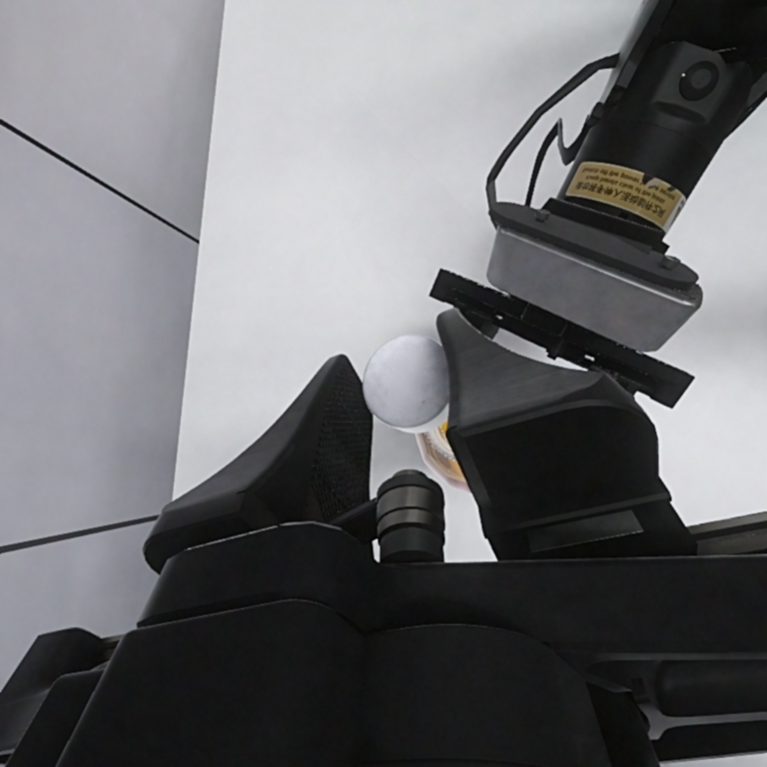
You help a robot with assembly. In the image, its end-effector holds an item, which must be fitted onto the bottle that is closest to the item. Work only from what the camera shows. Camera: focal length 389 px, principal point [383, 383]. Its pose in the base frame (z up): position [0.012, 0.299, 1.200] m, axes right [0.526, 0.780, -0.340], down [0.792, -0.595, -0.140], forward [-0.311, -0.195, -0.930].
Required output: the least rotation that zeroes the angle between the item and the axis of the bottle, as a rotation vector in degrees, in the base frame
[2, 6, 0]
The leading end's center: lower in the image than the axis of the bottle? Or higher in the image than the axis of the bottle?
higher
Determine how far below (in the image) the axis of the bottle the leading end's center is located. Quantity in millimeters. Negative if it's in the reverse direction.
-11
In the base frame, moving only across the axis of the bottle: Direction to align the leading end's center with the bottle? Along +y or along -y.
+y
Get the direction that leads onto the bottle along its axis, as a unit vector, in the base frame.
[0.00, 0.00, -1.00]
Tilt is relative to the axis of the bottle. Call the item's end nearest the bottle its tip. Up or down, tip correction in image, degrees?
Up 5.8°
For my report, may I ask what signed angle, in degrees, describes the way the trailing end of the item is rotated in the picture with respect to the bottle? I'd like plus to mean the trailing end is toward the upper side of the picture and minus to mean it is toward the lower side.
+5.8°
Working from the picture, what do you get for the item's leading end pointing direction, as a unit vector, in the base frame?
[0.10, -0.03, -0.99]
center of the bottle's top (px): [459, 420]
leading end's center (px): [417, 388]
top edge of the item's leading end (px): [418, 345]
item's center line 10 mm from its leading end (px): [408, 381]
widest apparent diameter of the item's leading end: 90 px
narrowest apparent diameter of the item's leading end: 83 px
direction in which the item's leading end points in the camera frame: [0.37, 0.24, 0.90]
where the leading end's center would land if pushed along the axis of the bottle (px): [422, 390]
